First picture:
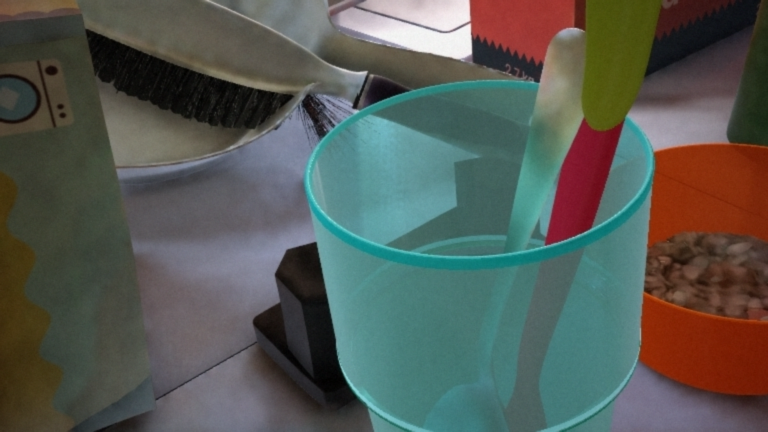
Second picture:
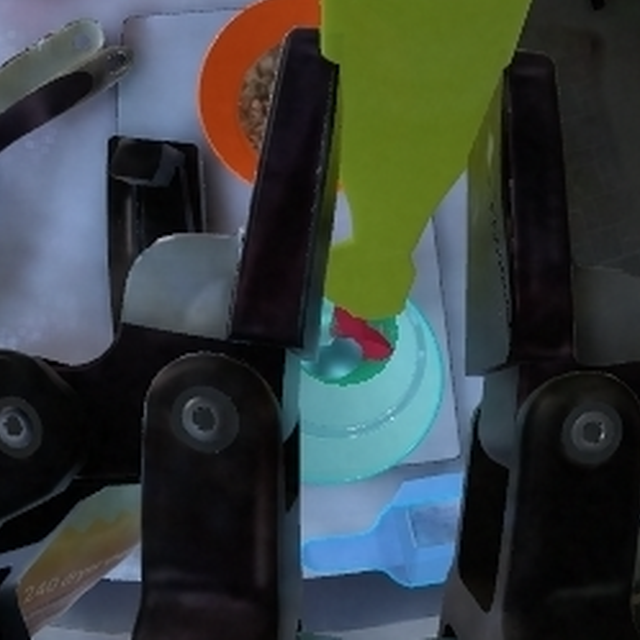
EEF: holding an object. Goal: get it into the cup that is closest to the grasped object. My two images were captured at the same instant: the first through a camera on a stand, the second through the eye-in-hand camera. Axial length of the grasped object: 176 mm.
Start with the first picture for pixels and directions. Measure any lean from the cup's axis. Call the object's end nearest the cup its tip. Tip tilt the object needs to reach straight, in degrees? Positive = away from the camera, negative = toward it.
+9°
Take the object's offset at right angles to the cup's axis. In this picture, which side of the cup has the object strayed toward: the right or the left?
It has strayed toward the right.
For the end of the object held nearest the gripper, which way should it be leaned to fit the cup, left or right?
left
